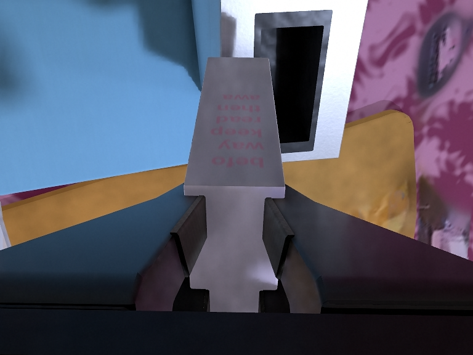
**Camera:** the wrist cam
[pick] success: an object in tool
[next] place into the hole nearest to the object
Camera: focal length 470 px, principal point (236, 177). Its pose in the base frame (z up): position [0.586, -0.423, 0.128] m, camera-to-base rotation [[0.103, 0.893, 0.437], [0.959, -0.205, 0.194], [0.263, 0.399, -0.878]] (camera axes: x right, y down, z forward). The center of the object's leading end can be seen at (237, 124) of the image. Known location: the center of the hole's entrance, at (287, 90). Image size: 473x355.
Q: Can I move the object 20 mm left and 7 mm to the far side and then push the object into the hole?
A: No. That move goes the wrong way. Swing the object's back end 5° right and 10° to the far side, pivoting on its leading end. Shift the object 20 mm right and 7 mm to the far side. Then slide it straight in.
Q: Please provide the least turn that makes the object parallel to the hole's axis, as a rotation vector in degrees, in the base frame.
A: [-7, 8, 3]
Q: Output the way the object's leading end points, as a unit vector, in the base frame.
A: [-0.13, 0.29, -0.95]
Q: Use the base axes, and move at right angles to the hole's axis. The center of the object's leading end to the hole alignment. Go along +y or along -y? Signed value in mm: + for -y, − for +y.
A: -21
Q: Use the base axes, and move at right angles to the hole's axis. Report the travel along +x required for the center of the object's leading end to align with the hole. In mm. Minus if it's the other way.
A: 2
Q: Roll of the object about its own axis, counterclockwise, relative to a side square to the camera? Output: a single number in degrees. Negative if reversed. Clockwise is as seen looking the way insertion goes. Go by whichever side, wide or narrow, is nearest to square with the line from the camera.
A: 1
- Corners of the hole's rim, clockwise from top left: (261, 28), (324, 25), (309, 141), (256, 145)
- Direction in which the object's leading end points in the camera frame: [0.01, -0.56, 0.83]
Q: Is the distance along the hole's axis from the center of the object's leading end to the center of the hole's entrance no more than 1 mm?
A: No
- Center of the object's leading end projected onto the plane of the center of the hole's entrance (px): (230, 93)
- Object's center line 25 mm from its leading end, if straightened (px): (248, 172)
